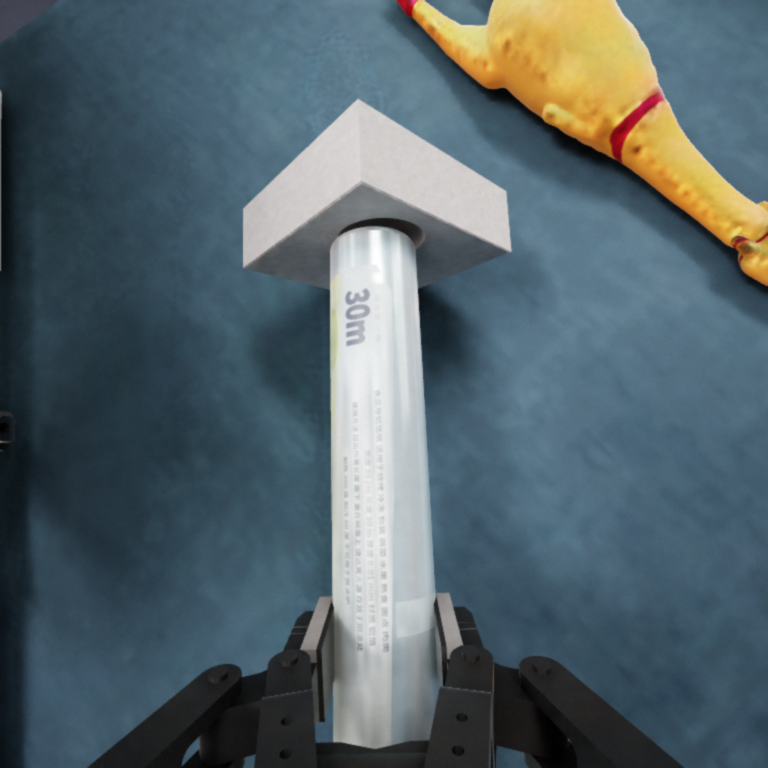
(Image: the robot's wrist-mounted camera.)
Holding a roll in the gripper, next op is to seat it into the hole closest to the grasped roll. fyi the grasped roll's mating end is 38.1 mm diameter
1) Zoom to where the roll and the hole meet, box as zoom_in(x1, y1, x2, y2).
zoom_in(250, 90, 700, 540)
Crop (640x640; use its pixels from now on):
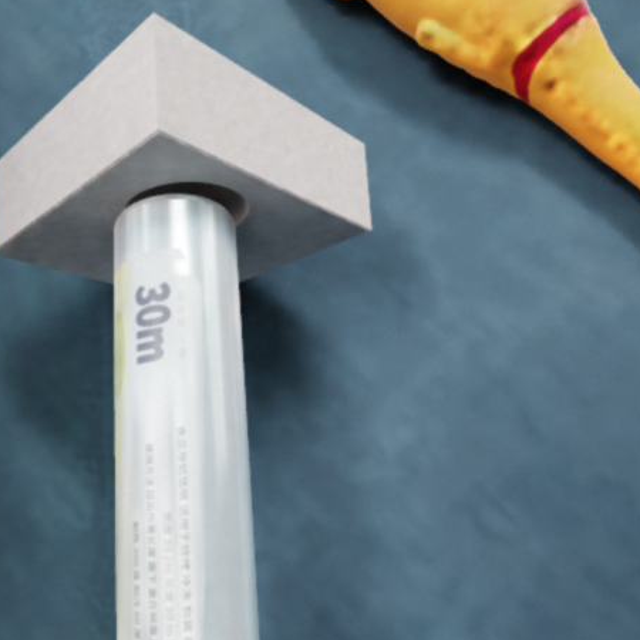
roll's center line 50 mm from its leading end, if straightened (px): (180, 380)
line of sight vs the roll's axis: 59.8°
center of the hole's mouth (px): (185, 213)
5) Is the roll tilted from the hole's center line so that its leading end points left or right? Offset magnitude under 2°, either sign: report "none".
none
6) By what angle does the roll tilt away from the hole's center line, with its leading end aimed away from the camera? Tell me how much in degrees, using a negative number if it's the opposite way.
5.0
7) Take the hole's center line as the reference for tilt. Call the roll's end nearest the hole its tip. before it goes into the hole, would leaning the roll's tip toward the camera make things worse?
no
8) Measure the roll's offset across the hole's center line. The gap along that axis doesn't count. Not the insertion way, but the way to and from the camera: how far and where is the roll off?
3.4 mm too far from the camera
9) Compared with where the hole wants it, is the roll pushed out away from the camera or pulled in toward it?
Pushed out
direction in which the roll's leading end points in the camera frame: [-0.04, -0.97, 0.23]
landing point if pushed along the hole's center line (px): (174, 219)
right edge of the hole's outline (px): (248, 211)
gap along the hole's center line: 1.7 mm
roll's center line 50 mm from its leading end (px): (179, 376)
